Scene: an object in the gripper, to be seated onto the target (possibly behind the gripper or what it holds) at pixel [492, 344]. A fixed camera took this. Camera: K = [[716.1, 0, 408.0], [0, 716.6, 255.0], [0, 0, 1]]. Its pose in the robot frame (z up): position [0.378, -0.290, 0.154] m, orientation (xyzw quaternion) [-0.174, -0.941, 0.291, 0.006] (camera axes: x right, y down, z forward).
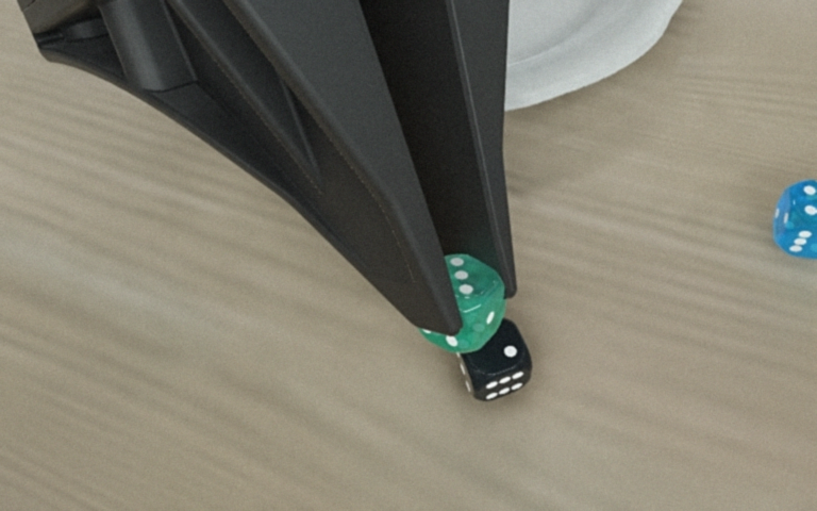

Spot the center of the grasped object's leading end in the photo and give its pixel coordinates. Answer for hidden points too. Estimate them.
(458, 329)

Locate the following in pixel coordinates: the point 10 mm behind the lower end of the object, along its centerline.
(460, 291)

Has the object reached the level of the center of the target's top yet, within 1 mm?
no

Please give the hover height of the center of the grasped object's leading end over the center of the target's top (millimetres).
11.0 mm

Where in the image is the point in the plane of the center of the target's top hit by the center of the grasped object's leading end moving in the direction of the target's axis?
(459, 353)

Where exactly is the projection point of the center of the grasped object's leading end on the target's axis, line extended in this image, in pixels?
(492, 319)

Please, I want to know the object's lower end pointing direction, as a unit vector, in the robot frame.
[0.20, 0.29, -0.94]

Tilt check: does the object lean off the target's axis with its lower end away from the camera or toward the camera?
toward

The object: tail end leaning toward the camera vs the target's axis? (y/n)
no

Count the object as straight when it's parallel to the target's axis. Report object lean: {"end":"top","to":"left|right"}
{"end":"top","to":"right"}

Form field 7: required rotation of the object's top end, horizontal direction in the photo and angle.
Left, 5°

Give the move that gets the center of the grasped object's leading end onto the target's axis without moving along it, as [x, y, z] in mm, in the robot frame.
[-7.2, 0.6, 0.0]

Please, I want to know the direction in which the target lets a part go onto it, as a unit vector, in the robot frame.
[0.00, 0.00, -1.00]

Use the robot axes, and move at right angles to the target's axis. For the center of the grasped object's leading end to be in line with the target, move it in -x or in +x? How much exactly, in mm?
-x, 7.2 mm

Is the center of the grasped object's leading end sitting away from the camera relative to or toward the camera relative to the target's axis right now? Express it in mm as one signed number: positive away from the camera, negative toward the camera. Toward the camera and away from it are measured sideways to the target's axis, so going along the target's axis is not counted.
-2.0
